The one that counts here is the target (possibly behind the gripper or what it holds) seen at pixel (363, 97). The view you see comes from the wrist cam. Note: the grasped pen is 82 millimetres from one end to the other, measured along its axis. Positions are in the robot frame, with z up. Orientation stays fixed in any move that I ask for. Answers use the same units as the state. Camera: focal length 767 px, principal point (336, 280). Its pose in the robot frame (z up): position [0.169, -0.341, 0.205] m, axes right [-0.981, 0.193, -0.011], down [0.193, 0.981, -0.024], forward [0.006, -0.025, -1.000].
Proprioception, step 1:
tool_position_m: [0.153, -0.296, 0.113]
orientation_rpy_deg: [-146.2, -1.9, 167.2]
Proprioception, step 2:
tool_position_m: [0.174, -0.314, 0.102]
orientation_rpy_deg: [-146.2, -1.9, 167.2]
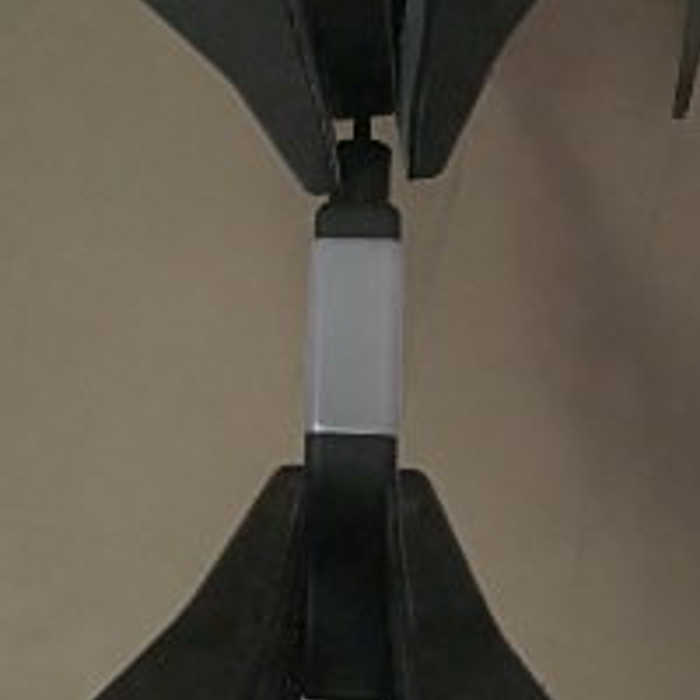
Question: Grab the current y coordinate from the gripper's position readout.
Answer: -0.314 m
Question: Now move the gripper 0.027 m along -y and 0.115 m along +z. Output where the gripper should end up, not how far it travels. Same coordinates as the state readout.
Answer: [0.174, -0.341, 0.217]
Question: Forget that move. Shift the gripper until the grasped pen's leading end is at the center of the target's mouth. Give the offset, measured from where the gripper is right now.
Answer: [-0.001, -0.002, 0.000]
